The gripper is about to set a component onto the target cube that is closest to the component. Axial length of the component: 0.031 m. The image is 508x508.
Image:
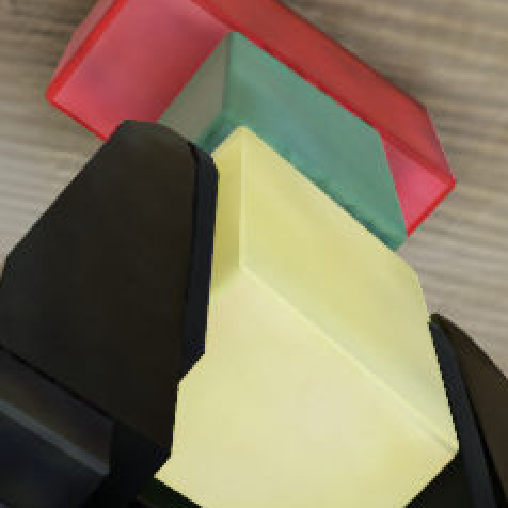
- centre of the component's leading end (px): (249, 273)
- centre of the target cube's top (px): (250, 255)
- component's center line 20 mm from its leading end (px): (249, 382)
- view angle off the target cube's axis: 32 deg
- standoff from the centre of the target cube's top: 5.2 mm
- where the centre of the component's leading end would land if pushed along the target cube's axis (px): (250, 250)
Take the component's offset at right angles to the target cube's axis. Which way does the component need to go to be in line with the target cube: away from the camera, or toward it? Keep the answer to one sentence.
It needs to go away from the camera.
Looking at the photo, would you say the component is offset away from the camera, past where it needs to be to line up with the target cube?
No
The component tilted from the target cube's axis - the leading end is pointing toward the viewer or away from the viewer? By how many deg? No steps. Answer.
0 deg
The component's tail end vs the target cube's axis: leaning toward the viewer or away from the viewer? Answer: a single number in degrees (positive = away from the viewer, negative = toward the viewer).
0
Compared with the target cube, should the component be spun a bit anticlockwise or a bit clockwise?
anticlockwise
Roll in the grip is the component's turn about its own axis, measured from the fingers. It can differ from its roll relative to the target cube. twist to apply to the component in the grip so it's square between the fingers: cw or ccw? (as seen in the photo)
ccw
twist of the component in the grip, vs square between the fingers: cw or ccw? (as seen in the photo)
cw
